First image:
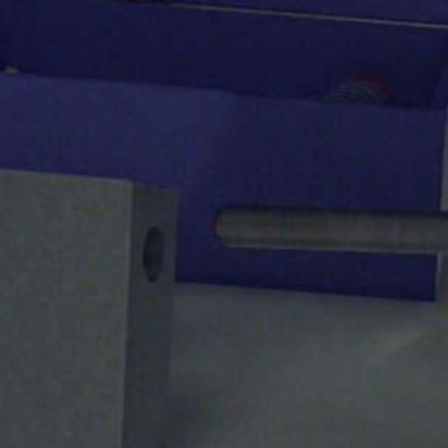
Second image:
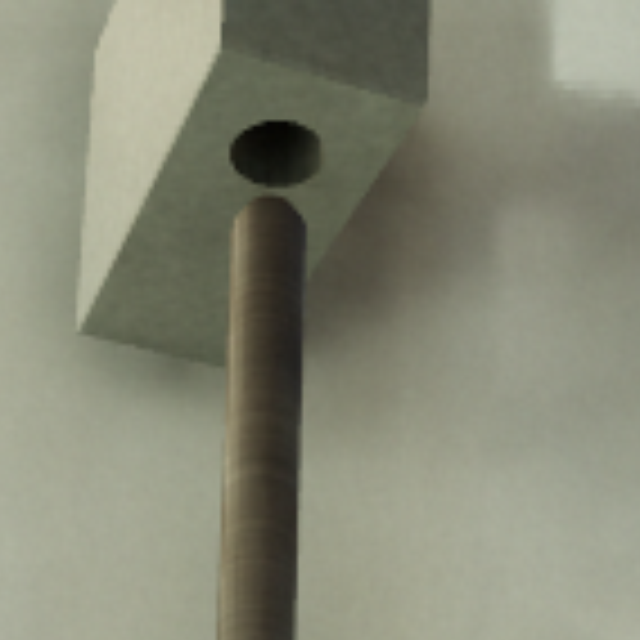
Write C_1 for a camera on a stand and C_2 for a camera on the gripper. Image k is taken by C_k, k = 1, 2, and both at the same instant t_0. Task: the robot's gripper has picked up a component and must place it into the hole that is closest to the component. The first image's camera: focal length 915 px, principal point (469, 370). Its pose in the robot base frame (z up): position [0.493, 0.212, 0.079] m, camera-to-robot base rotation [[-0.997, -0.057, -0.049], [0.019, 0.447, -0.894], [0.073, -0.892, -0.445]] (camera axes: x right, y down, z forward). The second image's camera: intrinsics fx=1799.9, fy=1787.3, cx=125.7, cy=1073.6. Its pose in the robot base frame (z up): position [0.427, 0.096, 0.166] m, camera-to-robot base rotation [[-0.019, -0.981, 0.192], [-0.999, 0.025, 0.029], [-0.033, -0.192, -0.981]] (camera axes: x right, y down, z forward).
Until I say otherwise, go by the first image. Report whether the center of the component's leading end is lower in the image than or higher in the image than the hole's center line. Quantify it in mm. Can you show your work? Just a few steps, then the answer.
Leading end at (214, 224), hole at (153, 254)
Gap along the axis ≈ 9.3 mm
Pushed straight in, it lands at (149, 218)
Its miss has a component of 34.9 px toward the top of the picture
Scale that way ≈ 7.07 px/mm
Offset = 34.9 / 7.07 = 4.9 mm
So: 4.9 mm higher

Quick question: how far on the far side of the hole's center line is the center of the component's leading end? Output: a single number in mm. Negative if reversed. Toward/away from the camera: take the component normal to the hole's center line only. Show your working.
The first image: leading end at (214, 224), hole at (153, 254)
The second image: leading end at (269, 209), hole at (277, 154)
Let g be the gap along the axis, d the offset away from the first image's camera, and s the offset downward in the first image
s ≈ -4.9 mm
In the first image it looks 7.9 mm out along the axis: 0.94 g + 0.35 d + 0.01 s = 7.9
In the second image it looks -0.4 mm across the axis (right is positive): 0.93 d - 0.36 s = -0.4
Solving: g = 9.3 mm, d = -2.3 mm
So: -2.3
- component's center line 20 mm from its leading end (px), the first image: (356, 229)
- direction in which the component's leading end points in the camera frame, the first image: [-1.00, -0.04, 0.03]
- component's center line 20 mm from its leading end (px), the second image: (262, 426)
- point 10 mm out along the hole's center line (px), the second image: (272, 259)
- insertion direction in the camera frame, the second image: [0.06, -0.98, 0.19]
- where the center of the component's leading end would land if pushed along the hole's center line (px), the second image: (274, 108)
